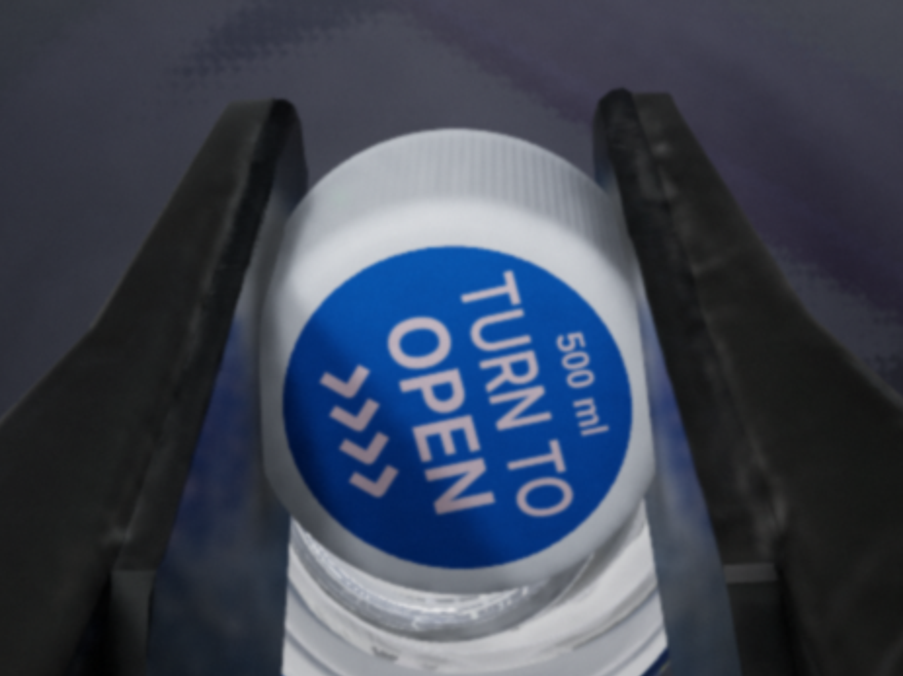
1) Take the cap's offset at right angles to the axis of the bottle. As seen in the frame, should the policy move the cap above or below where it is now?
Below
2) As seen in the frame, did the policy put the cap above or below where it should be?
Above
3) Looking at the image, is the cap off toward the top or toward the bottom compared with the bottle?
It's off toward the top of the image.
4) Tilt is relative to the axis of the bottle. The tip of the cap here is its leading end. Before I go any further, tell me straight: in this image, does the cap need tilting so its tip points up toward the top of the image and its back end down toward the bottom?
No
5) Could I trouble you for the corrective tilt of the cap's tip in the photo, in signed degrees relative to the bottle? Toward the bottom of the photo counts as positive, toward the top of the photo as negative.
+27°
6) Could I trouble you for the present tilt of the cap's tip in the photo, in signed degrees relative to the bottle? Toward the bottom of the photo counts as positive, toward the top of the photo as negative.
-27°
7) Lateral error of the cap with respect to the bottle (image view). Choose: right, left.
Right
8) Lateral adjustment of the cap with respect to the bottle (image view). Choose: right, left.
Left
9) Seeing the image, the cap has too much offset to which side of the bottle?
The right
